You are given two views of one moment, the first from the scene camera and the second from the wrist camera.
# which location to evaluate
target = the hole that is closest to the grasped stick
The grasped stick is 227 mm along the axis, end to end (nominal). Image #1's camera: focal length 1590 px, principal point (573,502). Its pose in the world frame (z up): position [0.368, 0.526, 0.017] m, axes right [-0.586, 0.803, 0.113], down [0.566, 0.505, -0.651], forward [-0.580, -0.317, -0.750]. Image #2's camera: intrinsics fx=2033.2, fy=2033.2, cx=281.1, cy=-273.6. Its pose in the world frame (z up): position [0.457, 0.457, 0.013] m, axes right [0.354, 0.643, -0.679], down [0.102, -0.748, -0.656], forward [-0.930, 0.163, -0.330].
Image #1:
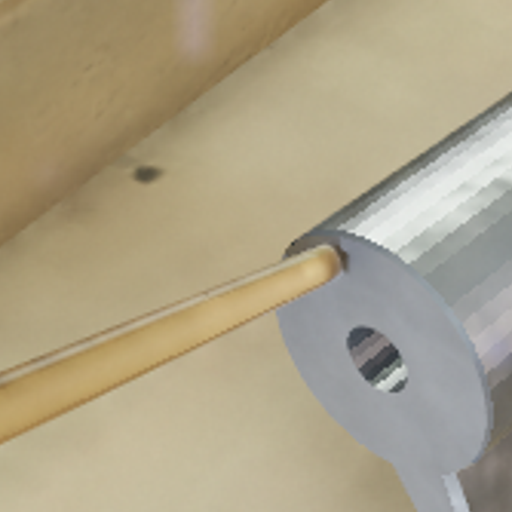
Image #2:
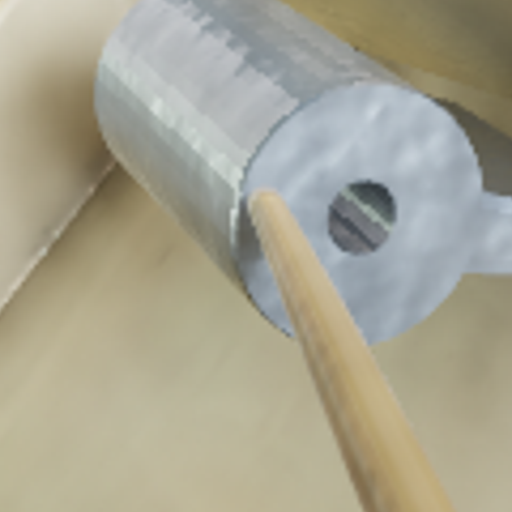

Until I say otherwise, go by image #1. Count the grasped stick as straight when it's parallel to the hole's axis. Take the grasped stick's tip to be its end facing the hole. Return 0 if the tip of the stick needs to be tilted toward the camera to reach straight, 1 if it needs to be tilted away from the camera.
1

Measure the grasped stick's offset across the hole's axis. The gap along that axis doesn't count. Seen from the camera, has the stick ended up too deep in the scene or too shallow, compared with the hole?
Too shallow

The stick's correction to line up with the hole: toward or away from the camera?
Away

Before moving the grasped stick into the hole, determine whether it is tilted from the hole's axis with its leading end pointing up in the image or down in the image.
Down

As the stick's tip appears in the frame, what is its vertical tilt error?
Tip tilted down

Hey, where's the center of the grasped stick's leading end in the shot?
(330,261)

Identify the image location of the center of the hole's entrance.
(377,359)

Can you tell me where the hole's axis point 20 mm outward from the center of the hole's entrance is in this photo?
(220,482)

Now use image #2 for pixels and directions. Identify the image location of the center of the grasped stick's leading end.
(264,202)

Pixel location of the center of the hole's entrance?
(362,217)

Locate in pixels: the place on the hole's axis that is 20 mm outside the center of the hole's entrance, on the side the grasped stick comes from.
(453,294)

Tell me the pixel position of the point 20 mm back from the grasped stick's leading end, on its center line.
(310,301)

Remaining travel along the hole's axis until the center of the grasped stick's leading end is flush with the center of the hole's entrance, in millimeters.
0.9 mm

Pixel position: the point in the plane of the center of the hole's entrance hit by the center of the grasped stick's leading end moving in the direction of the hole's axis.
(261,199)

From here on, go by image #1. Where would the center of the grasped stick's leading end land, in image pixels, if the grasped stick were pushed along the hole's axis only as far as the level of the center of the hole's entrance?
(338,256)

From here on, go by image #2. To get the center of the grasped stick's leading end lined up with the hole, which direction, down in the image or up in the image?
Down

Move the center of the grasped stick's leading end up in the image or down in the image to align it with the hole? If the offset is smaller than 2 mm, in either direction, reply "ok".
Down

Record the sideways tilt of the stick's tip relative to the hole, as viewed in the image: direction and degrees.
Right, 9°
